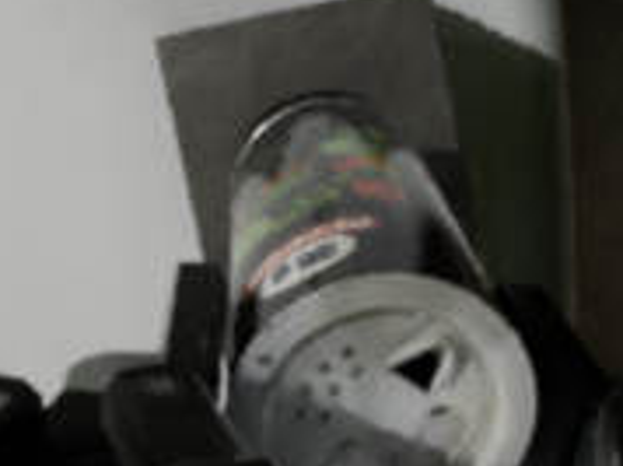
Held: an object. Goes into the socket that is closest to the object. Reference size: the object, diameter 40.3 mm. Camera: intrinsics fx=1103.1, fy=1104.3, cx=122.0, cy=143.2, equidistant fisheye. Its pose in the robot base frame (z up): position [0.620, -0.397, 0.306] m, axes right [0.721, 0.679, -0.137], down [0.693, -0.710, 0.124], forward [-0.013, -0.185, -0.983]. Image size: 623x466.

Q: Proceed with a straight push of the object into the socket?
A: No. Tilt the object's rear end 2° left and 9° up in the image, pivoting on its leading end. Move the object 3 mm down in the image. Then guide it straight in.
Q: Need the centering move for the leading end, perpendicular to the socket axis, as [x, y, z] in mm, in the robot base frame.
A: [2.7, -2.0, 0.0]
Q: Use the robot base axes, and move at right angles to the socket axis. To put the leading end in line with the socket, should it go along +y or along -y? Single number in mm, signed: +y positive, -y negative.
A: -2
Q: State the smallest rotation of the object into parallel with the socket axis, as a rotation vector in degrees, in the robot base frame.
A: [-5, -7, 0]
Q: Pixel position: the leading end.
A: [329, 193]
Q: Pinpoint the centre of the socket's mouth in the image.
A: [324, 185]
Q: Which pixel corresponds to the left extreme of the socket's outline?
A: [231, 183]
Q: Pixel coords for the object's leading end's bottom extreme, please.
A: [324, 285]
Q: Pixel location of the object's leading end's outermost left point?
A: [229, 193]
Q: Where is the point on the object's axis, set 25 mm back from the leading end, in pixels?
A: [339, 237]
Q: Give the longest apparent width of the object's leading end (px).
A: 198
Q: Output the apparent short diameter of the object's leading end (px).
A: 187
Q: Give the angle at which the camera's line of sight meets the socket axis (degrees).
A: 10
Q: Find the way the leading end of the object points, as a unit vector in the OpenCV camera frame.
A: [0.10, -0.27, 0.96]
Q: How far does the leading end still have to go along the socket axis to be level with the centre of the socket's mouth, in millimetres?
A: Unclear when looking along the axis: roughly 26 to 53 mm. A side view would settle it.
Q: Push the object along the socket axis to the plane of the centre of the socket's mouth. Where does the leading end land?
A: [322, 171]
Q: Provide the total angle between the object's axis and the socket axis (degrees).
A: 9
